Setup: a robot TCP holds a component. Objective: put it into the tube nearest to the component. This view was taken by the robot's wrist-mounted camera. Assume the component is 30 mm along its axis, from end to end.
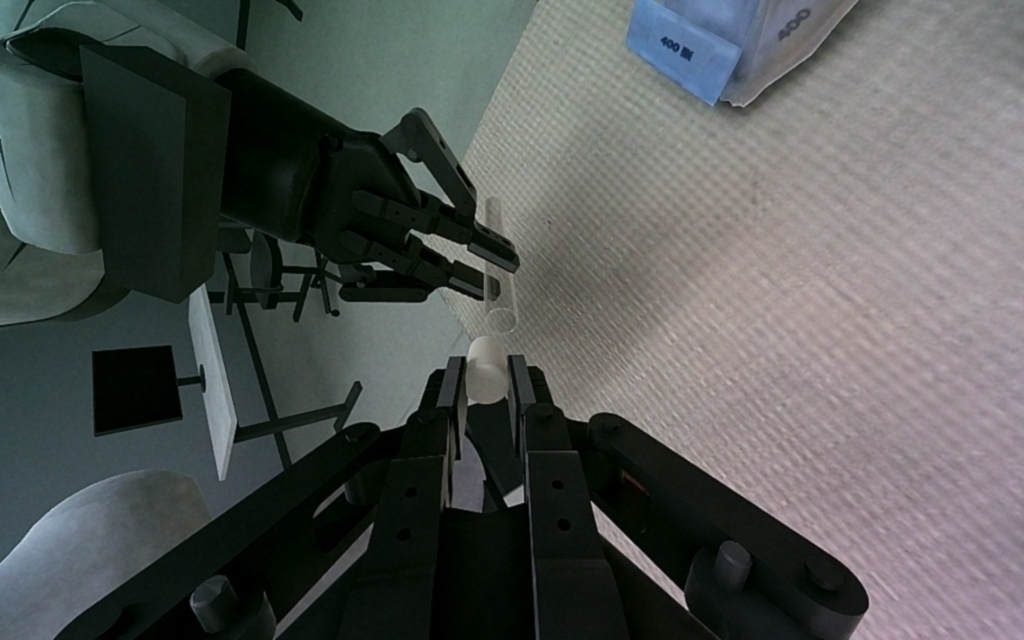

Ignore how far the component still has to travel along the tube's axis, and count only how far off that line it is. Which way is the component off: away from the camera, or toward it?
toward
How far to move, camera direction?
11 mm away from the camera.
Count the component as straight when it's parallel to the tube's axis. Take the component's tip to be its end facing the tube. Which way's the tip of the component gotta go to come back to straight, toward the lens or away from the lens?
Toward
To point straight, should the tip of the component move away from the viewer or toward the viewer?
toward
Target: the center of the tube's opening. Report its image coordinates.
x=501, y=322
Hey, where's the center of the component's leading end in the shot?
x=486, y=349
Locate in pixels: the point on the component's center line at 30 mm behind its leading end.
x=486, y=386
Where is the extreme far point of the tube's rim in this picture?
x=501, y=333
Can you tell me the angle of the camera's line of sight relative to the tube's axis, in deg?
39°
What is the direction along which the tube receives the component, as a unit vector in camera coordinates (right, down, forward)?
[-0.07, -0.62, 0.78]
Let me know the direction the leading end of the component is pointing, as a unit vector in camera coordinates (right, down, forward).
[-0.07, -0.41, 0.91]
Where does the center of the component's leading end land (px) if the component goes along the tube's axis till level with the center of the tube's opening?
x=485, y=307
